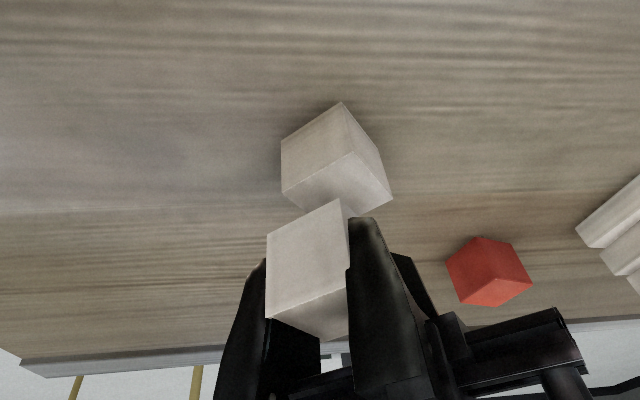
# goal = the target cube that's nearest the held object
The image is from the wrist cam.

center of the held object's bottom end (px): x=326, y=236
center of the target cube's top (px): x=339, y=196
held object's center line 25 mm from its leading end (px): x=334, y=306
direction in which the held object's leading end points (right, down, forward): [-0.08, -0.75, 0.66]
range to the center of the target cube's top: 11.7 cm
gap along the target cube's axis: 11.1 mm
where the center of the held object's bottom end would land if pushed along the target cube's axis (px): x=323, y=211
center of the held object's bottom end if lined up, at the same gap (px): x=343, y=221
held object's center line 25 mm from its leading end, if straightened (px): x=334, y=306
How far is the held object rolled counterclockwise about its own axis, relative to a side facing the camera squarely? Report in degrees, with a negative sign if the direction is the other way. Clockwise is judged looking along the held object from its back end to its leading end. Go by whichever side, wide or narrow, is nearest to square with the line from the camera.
30
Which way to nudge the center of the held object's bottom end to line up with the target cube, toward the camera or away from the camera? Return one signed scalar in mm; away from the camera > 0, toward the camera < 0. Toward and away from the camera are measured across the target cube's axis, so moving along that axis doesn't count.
-6.8
